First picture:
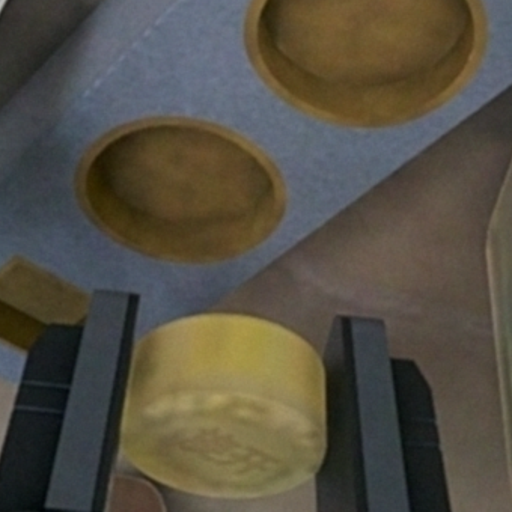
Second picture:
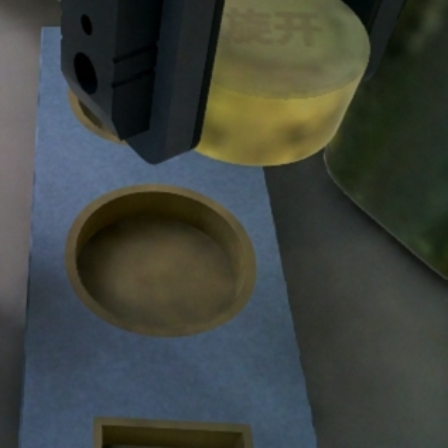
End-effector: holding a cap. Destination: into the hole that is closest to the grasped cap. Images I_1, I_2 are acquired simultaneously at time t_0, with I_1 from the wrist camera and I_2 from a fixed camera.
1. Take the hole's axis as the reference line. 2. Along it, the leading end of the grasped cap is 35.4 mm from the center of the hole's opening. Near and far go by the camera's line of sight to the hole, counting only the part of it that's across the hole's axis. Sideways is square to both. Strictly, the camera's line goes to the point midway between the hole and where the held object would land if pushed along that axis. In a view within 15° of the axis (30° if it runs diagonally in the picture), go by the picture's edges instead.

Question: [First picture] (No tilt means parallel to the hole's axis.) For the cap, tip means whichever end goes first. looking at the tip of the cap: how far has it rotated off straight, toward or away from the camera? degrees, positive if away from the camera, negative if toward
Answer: -2°
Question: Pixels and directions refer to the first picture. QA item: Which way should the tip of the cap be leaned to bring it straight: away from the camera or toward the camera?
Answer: The tip should be leaned 2° away from the camera.
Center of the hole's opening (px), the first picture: (180, 195)
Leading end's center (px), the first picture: (226, 367)
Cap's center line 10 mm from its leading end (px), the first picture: (221, 426)
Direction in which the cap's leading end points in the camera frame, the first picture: [0.02, -0.69, 0.72]
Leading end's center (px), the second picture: (243, 101)
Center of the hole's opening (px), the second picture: (159, 255)
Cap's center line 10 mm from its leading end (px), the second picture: (259, 54)
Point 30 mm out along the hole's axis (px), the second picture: (182, 150)
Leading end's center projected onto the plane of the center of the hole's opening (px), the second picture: (204, 231)
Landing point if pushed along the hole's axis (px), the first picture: (244, 202)
